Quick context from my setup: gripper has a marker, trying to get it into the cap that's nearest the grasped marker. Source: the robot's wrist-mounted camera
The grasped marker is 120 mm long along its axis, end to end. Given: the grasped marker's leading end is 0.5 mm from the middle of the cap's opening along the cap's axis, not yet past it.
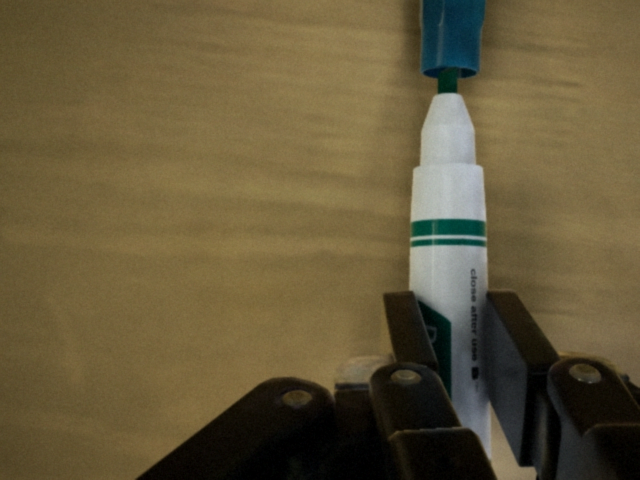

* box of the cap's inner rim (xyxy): [423, 66, 476, 78]

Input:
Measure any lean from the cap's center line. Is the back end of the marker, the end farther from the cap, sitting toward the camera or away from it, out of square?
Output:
Toward the camera

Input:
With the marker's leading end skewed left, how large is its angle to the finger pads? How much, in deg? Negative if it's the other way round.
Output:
-2

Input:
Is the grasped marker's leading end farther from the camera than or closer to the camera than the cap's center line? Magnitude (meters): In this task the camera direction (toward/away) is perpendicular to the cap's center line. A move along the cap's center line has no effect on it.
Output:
closer, 0.010 m

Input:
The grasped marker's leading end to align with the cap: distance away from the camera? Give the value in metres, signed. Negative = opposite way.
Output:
0.010
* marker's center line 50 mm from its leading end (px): (449, 280)
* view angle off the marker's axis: 72°
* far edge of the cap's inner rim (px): (449, 78)

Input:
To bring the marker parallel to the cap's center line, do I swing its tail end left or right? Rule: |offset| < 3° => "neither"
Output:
neither

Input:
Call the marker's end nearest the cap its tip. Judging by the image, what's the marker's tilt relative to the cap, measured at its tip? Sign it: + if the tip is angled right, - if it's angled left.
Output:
-2°
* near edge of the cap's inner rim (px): (450, 66)
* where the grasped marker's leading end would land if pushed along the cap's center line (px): (449, 63)
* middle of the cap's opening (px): (449, 73)
